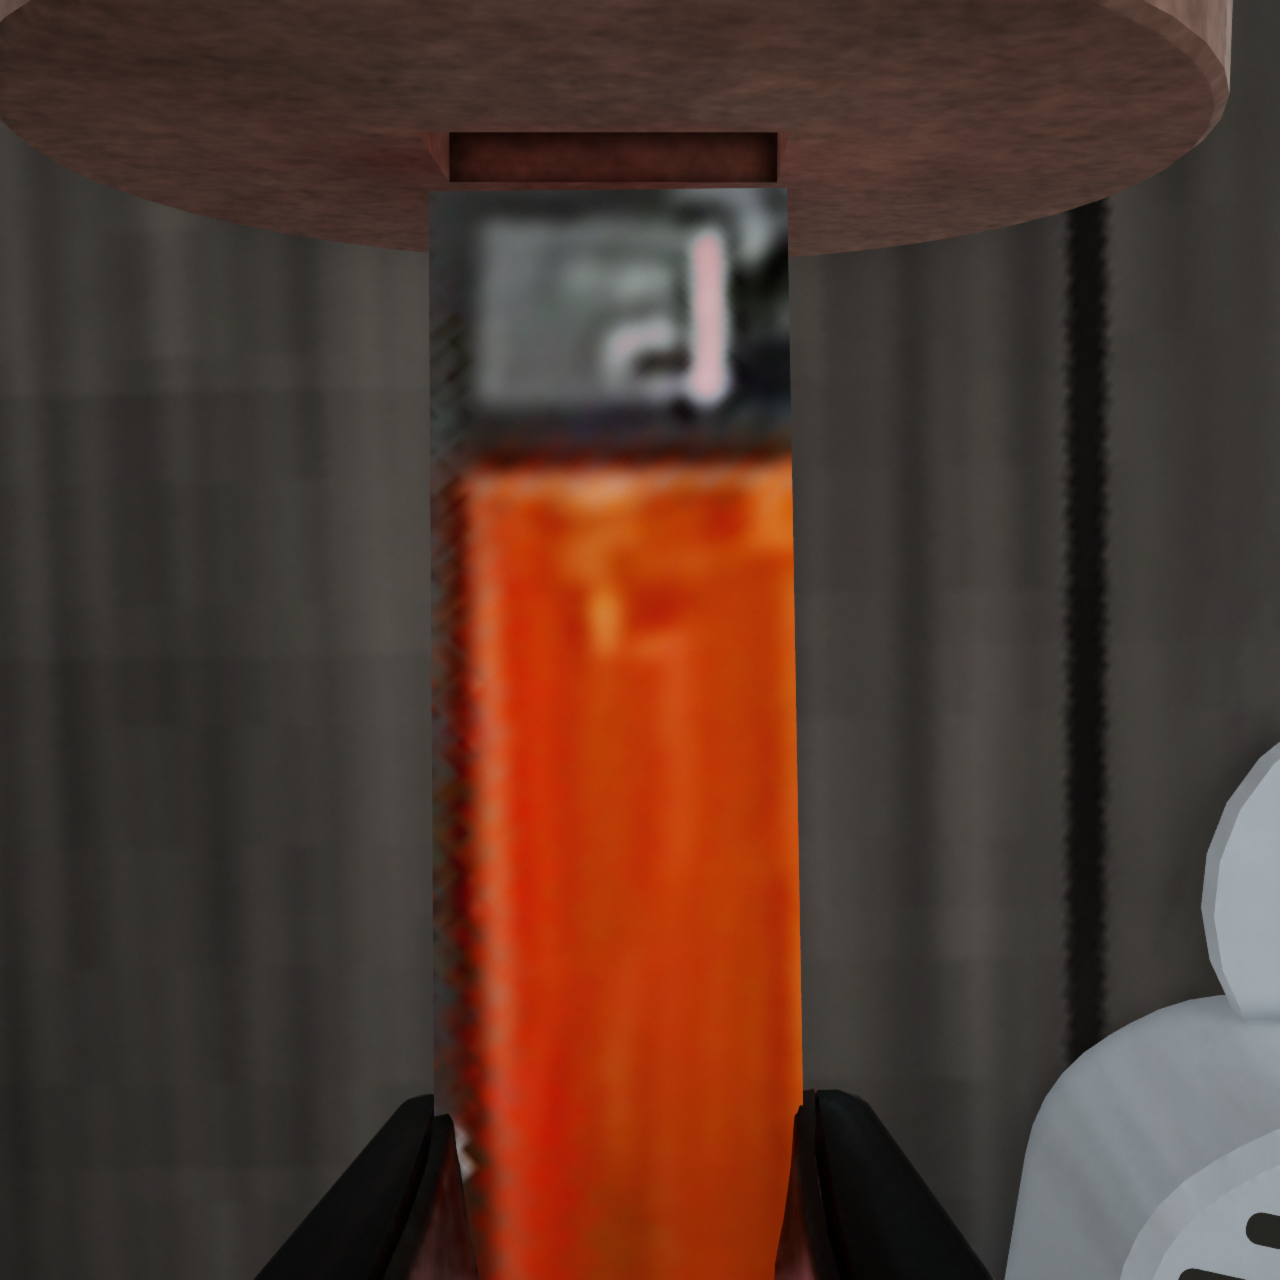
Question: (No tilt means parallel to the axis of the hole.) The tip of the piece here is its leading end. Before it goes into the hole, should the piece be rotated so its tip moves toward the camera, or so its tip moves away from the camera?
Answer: It should be rotated so its tip moves toward the camera.
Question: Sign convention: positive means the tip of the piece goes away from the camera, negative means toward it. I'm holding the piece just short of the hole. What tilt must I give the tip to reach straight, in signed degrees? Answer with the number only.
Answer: -7
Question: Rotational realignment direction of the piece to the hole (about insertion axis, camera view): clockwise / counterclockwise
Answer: counterclockwise
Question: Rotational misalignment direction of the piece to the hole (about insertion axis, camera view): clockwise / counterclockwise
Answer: clockwise
